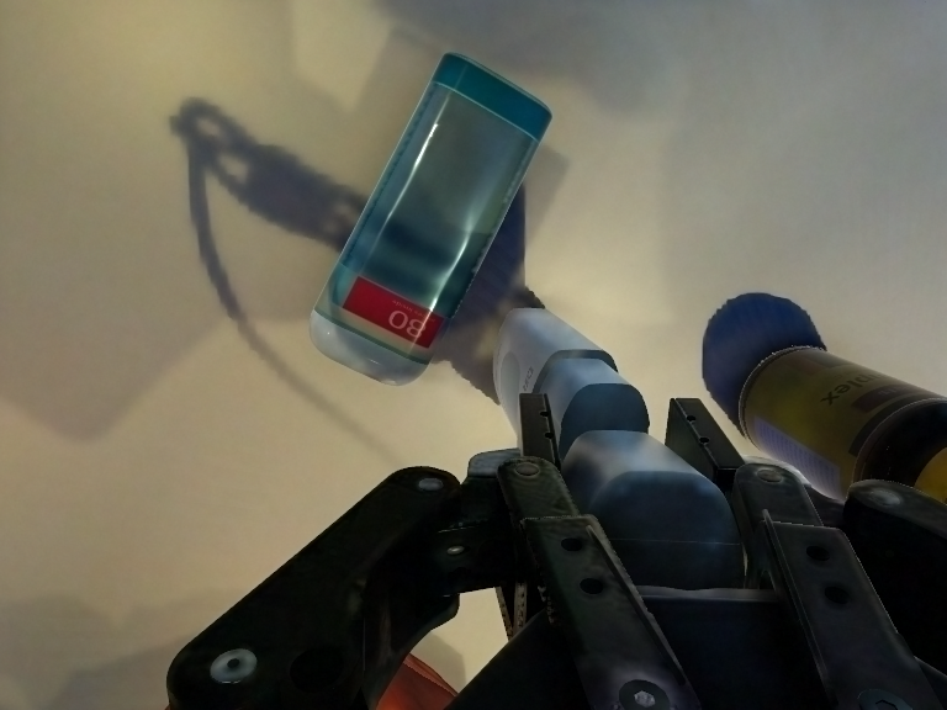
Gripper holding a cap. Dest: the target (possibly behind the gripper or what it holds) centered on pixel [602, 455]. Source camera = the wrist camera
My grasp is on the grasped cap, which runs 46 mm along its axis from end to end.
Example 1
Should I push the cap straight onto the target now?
Not yet. Tilt the cap's back end 8.4° right and 11.1° down in the image, pivoting on its leading end. Move the cap 3.8 mm right and 8.8 mm up in the image. Then push it straight on.
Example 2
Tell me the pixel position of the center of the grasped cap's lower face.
(612, 524)
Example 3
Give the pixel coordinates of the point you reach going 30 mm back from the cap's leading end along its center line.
(640, 571)
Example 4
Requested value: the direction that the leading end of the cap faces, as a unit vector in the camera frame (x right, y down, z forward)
[0.03, -0.05, 1.00]
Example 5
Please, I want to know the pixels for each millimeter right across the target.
3.7
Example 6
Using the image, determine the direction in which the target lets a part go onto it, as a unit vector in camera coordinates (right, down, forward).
[-0.12, -0.24, 0.96]
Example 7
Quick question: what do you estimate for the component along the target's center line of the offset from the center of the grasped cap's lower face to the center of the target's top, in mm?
20.4 mm
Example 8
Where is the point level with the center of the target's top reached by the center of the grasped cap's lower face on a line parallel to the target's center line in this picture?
(587, 487)
